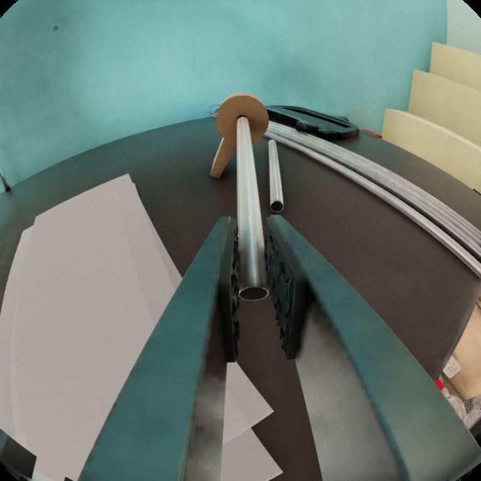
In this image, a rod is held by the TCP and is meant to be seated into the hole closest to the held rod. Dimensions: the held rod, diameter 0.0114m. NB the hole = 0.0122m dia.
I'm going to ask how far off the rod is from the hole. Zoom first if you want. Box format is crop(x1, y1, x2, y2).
crop(190, 80, 290, 180)
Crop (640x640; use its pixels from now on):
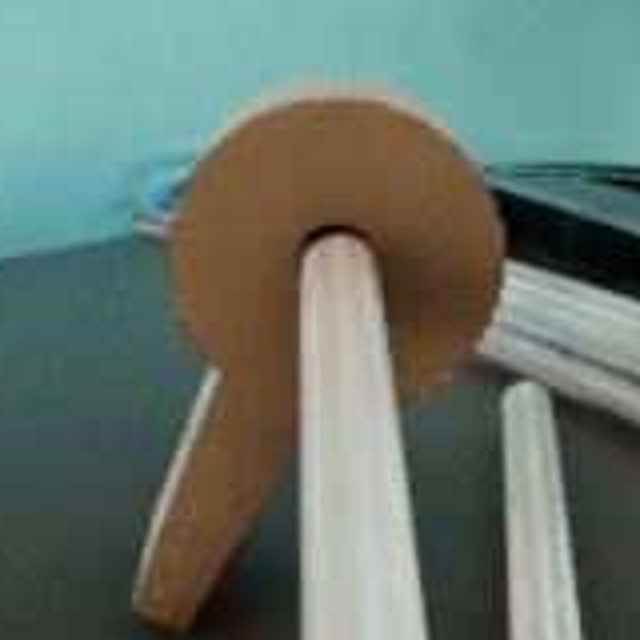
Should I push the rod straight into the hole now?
Not yet. Swing the rod's back end 7 degrees toward the top of the picture, pivoting on its leading end. Then guide it straight in.
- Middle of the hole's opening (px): (335, 261)
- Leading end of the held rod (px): (338, 268)
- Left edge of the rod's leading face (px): (300, 268)
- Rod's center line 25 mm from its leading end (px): (343, 328)
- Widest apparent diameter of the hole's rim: 81 px
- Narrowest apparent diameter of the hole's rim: 75 px
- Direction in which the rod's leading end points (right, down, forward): [-0.02, -0.76, 0.65]
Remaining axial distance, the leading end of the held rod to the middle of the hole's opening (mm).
Hard to tell when looking along the axis: about 0 to 16 mm. A side view would settle it.
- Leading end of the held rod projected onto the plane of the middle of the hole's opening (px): (338, 262)
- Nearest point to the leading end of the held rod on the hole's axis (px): (336, 267)
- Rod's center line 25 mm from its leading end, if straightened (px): (341, 306)
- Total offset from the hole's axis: 0 mm
